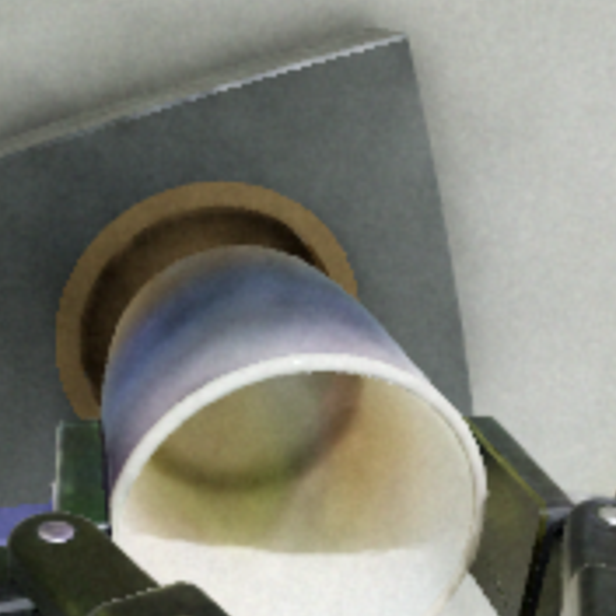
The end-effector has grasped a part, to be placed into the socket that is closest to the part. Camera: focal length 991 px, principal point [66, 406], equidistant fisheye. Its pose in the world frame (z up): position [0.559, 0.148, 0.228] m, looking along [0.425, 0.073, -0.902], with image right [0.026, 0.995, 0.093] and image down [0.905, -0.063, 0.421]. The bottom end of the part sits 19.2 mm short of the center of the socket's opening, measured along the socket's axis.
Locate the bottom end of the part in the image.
[234, 365]
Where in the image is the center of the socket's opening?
[212, 336]
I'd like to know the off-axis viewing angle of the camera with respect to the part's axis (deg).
25.9
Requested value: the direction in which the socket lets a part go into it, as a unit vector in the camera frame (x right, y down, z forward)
[-0.09, -0.42, 0.90]
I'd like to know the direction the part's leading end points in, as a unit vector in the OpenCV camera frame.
[-0.01, -0.44, 0.90]
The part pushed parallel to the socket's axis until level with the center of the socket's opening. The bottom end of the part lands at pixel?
[214, 332]
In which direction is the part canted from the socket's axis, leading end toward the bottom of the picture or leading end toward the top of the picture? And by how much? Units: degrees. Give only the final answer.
1.3° up
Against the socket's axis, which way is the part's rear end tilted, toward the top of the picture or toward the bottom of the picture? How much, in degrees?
1.3° down
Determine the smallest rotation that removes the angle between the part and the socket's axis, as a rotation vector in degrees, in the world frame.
[-5, -1, 0]
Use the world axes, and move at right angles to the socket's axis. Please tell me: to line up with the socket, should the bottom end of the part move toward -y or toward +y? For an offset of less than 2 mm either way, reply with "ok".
ok
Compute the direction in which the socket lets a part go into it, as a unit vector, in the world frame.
[0.00, 0.00, -1.00]
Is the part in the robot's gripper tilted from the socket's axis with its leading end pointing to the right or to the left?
Right
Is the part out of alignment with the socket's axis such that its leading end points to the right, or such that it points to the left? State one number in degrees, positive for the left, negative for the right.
-4.9
